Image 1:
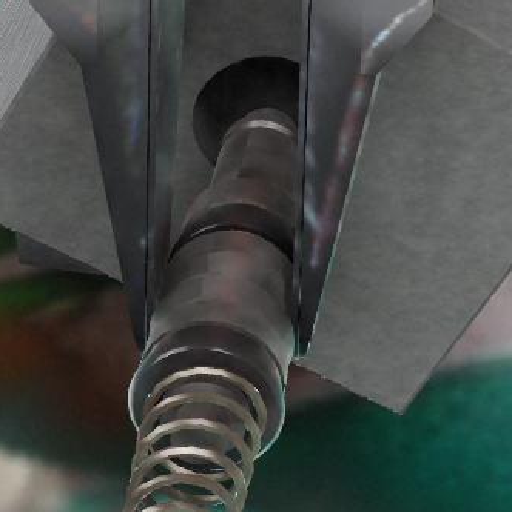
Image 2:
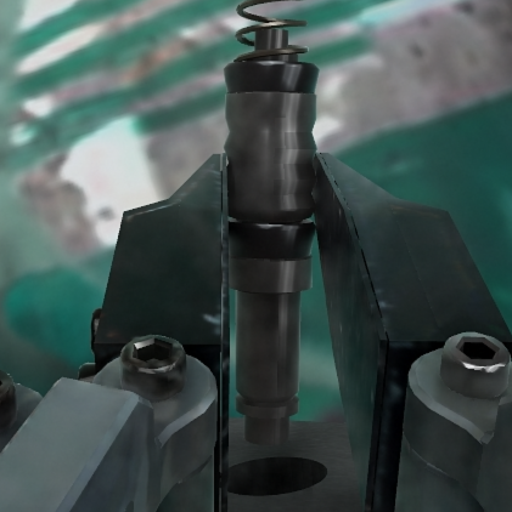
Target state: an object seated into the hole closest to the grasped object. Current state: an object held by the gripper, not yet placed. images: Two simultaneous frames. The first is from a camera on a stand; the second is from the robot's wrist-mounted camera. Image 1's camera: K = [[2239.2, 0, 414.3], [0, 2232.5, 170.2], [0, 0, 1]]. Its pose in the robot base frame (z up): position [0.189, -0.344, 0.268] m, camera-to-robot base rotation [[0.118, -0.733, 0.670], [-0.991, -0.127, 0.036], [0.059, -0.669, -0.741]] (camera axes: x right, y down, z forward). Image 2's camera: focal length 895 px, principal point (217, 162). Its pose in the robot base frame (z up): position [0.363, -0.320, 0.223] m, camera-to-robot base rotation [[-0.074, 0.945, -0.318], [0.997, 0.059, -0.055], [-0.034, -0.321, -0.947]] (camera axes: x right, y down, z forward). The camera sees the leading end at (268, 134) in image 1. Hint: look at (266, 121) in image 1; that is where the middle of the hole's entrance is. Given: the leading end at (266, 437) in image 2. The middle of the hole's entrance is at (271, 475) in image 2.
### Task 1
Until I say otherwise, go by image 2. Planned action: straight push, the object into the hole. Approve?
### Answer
Not yet. Swing the object's rear end 7° left and 2° away from the camera, pivoting on its leading end. Shift the object 1.7 mm away from the camera. Then guide it straight in.
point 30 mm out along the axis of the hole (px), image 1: (268, 260)
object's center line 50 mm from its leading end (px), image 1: (213, 374)
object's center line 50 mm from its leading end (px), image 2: (270, 105)
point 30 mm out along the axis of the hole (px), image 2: (251, 278)
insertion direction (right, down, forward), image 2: [0.10, 0.99, -0.02]
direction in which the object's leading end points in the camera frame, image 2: [-0.01, 1.00, 0.03]
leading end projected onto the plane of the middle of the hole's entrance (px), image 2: (270, 479)
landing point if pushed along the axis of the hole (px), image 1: (267, 108)

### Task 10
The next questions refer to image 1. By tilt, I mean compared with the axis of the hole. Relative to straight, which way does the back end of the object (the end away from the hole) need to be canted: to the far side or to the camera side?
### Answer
Far side

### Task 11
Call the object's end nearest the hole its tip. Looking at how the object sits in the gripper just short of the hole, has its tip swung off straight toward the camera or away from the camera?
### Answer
Its tip has swung 3° away from the camera.
